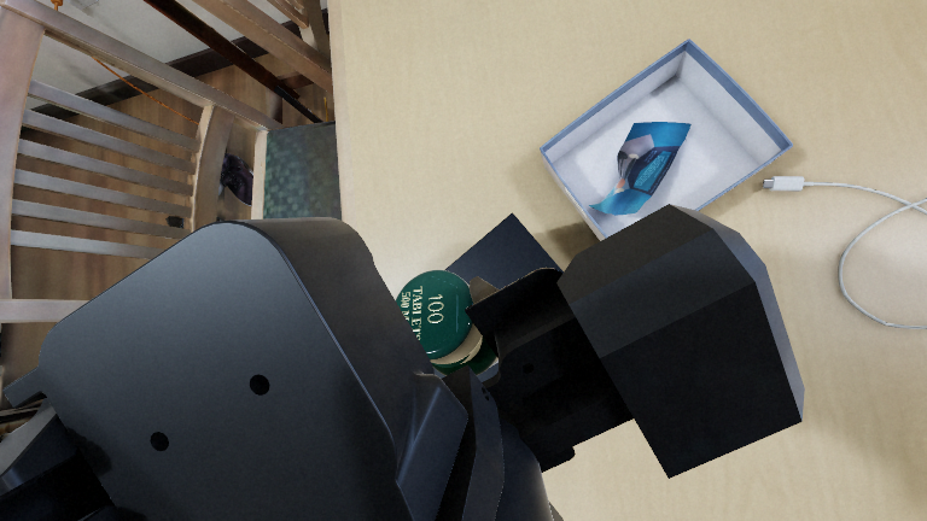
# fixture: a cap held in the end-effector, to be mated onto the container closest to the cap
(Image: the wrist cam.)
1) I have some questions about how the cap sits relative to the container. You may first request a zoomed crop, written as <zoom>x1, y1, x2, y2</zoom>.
<zoom>390, 220, 580, 410</zoom>
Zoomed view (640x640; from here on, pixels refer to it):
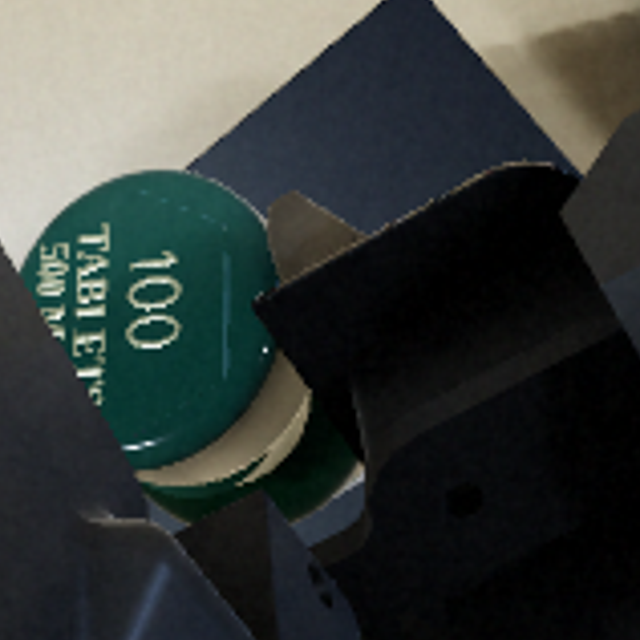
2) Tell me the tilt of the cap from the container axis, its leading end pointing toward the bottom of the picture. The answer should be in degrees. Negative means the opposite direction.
15
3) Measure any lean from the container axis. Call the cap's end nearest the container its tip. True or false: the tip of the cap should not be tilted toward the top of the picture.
False
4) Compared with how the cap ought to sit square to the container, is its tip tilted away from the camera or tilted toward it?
Toward it
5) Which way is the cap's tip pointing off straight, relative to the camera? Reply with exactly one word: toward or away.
toward
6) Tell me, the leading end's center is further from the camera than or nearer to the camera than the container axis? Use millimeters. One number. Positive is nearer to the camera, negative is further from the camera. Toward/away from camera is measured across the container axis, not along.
11.7
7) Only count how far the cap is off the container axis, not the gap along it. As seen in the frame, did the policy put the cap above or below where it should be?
Above
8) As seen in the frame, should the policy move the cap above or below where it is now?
Below
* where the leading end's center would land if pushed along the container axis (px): [250, 336]
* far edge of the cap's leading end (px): [64, 364]
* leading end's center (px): [190, 341]
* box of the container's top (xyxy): [99, 303, 281, 498]
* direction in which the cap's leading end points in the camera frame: [0.37, 0.34, 0.86]
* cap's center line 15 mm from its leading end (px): [143, 316]
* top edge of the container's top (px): [175, 303]
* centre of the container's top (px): [188, 399]
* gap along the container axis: 31.2 mm
